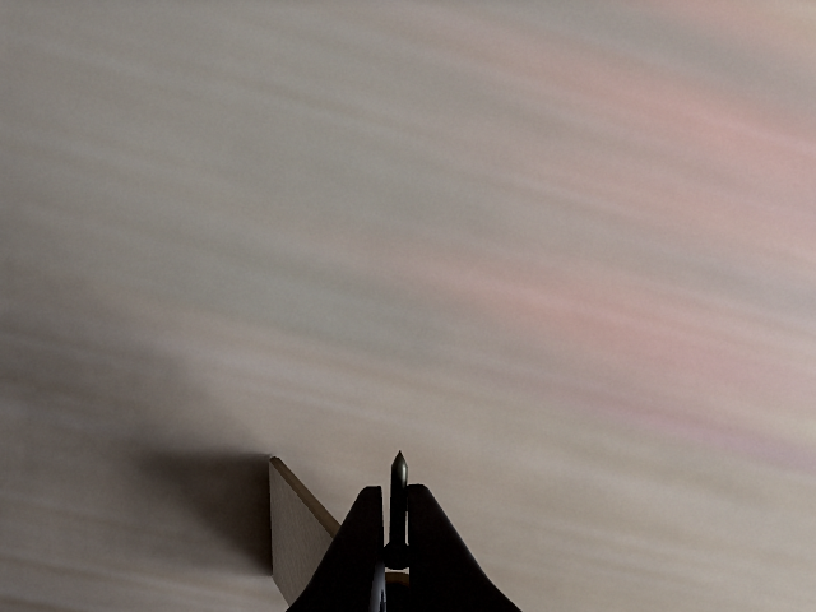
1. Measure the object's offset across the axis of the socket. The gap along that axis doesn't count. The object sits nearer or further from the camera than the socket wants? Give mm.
Further, 2 mm.
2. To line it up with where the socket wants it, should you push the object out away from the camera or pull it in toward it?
Pull in
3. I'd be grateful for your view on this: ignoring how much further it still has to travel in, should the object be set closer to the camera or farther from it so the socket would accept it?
closer
